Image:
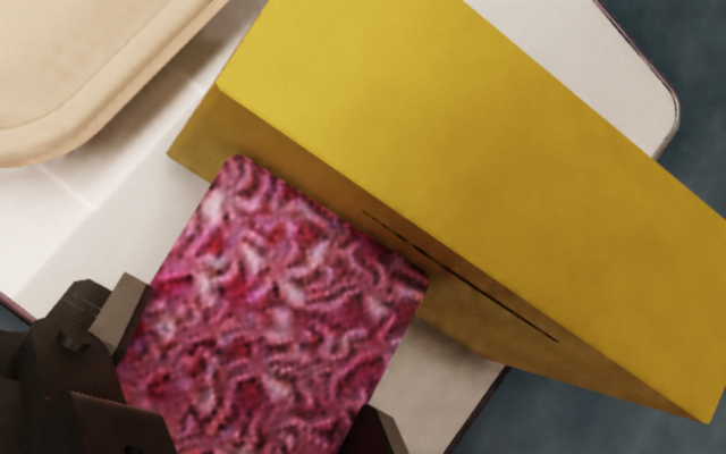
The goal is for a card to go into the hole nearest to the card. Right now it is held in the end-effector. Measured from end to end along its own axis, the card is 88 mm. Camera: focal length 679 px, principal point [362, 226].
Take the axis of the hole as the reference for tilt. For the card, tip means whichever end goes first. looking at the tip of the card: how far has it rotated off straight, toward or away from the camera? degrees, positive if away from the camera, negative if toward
-3°

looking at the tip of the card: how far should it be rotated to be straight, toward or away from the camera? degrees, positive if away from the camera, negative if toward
+3°

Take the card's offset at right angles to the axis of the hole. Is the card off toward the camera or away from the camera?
away from the camera

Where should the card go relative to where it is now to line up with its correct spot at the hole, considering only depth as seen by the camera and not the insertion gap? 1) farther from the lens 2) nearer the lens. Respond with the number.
2

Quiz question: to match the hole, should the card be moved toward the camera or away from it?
Toward it

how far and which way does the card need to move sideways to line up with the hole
32.1 mm right
